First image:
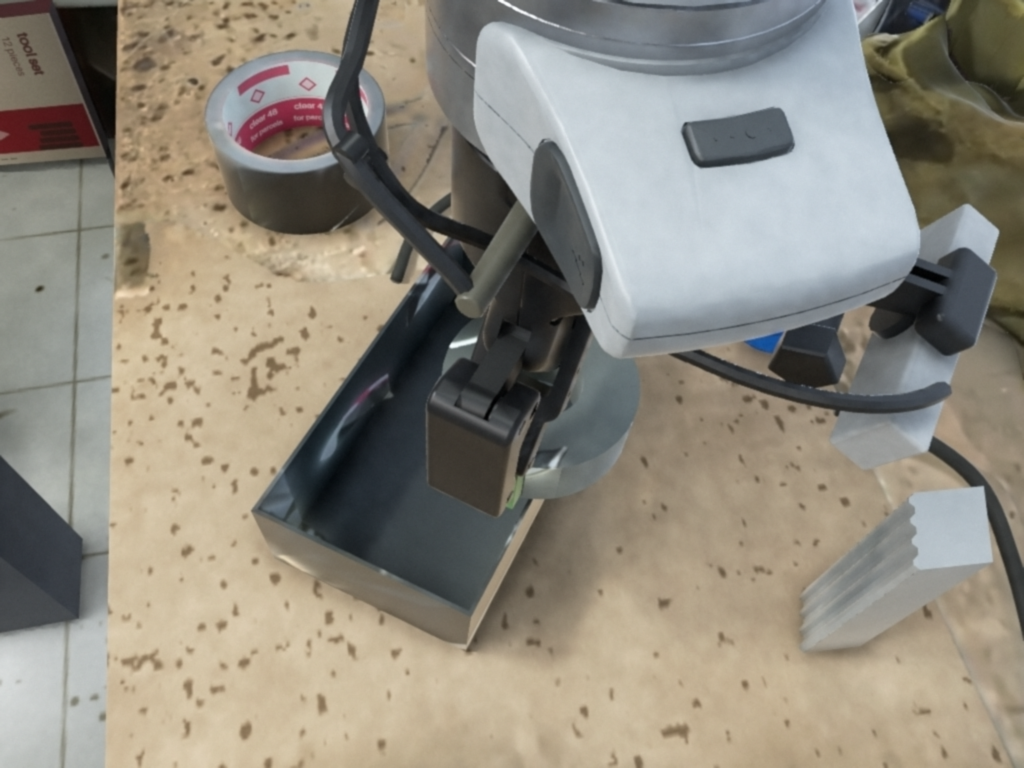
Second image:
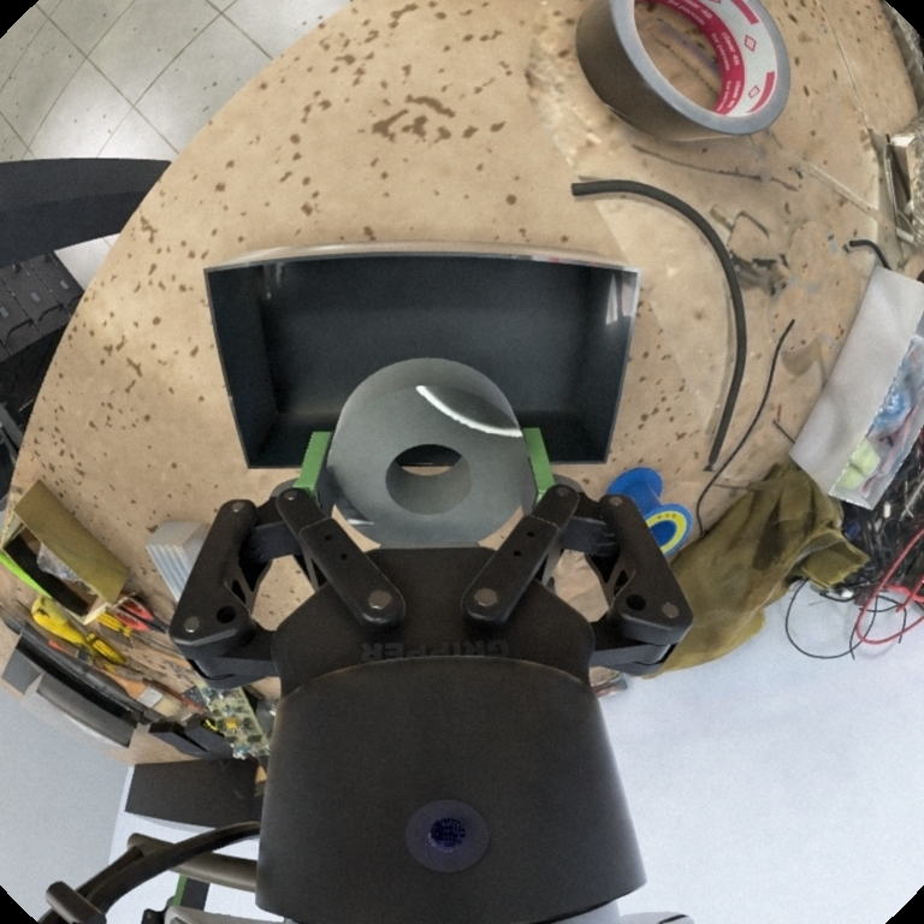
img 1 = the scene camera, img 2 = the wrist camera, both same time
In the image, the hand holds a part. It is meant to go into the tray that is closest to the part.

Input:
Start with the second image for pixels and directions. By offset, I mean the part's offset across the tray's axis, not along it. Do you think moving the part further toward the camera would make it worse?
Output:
No

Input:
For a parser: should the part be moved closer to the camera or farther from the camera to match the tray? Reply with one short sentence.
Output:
It should be moved closer to the camera.

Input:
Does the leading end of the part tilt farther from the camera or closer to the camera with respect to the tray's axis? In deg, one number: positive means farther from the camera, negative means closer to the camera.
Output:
0
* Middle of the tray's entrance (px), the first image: [466, 389]
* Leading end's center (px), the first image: [535, 413]
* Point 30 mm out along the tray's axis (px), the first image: [467, 351]
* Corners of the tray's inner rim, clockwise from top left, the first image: [464, 217], [639, 290], [468, 616], [257, 508]
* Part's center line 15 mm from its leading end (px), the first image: [538, 395]
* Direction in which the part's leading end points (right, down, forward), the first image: [-0.06, 0.53, 0.85]
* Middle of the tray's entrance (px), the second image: [425, 369]
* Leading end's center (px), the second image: [427, 443]
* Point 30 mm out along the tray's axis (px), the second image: [426, 400]
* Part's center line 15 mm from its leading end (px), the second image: [428, 462]
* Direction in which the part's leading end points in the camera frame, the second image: [-0.09, -0.55, 0.83]
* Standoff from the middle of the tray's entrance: 5.2 mm
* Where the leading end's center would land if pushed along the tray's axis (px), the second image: [426, 437]
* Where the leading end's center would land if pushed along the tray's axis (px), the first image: [534, 419]

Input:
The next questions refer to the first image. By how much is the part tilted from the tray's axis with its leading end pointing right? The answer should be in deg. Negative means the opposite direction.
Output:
0
